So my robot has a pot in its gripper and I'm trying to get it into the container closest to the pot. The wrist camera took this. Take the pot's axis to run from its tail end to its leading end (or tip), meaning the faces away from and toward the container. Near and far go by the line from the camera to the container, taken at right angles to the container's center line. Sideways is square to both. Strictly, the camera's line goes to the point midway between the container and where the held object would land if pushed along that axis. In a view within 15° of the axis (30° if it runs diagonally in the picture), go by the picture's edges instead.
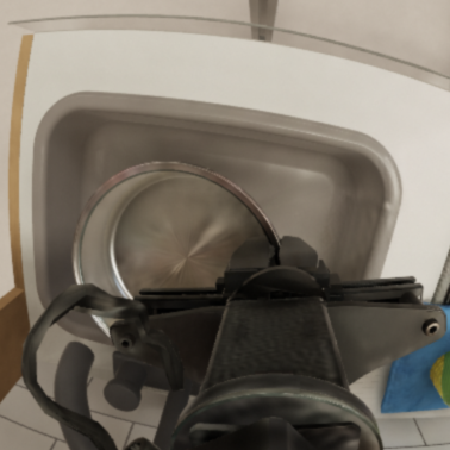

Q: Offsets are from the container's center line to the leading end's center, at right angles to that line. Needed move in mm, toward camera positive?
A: -14 mm
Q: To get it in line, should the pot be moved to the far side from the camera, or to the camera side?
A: To the far side from the camera, 14 mm.
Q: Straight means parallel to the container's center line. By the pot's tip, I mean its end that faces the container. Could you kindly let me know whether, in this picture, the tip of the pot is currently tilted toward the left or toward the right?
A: The tip is tilted toward the right.
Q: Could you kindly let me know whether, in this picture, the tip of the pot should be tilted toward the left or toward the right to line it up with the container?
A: The tip should be tilted toward the left.
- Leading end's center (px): [187, 257]
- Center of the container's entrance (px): [195, 252]
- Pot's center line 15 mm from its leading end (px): [178, 267]
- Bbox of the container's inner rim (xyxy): [45, 104, 401, 374]
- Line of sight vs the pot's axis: 24.1 degrees
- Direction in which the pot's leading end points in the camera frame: [0.08, -0.26, 0.96]
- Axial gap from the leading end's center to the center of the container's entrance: 43 mm
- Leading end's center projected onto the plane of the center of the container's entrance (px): [200, 231]
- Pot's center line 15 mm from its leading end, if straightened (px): [180, 269]
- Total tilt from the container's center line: 4.6 degrees
